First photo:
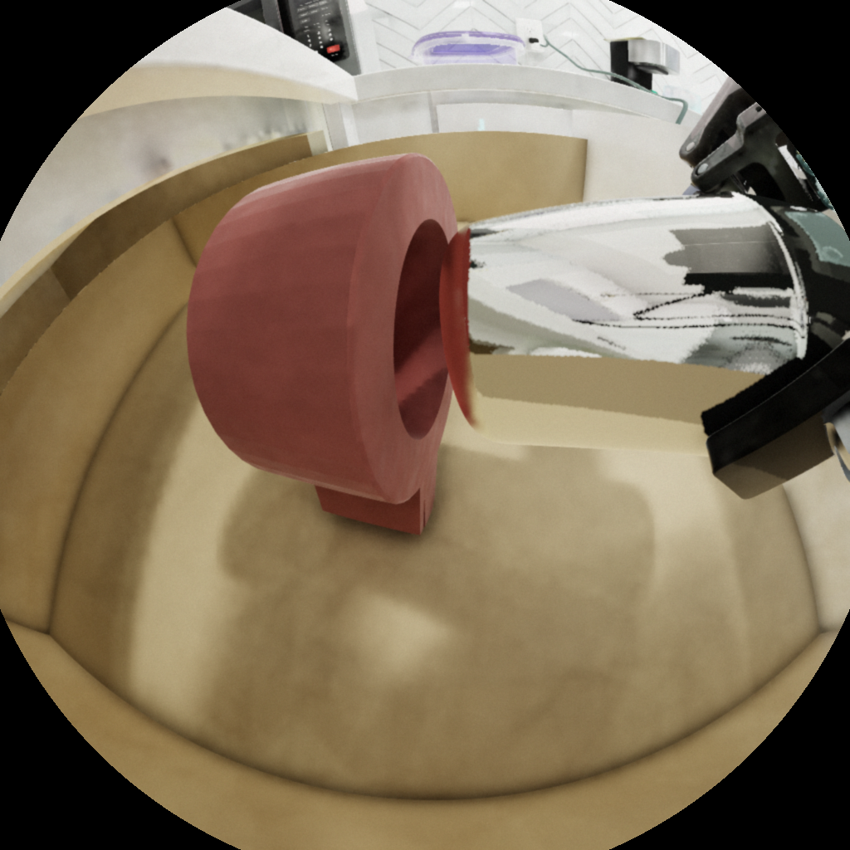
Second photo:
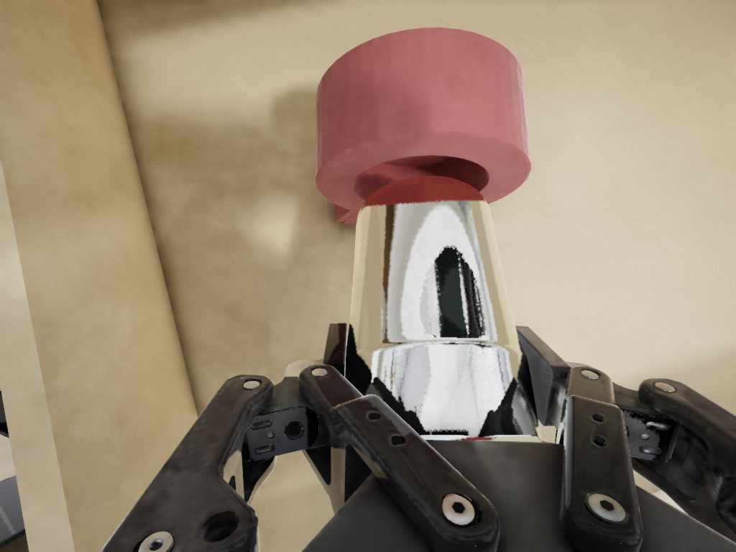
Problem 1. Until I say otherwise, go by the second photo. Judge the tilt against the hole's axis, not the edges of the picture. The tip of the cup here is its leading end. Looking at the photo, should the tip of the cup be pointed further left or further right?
It should be pointed further right.

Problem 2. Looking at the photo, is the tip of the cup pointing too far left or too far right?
It's pointing too far left.

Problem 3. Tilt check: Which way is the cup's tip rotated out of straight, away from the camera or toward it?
The tip is rotated 15° away from the camera.

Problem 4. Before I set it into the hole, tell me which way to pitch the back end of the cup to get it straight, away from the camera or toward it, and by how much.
Away from the camera by 15°
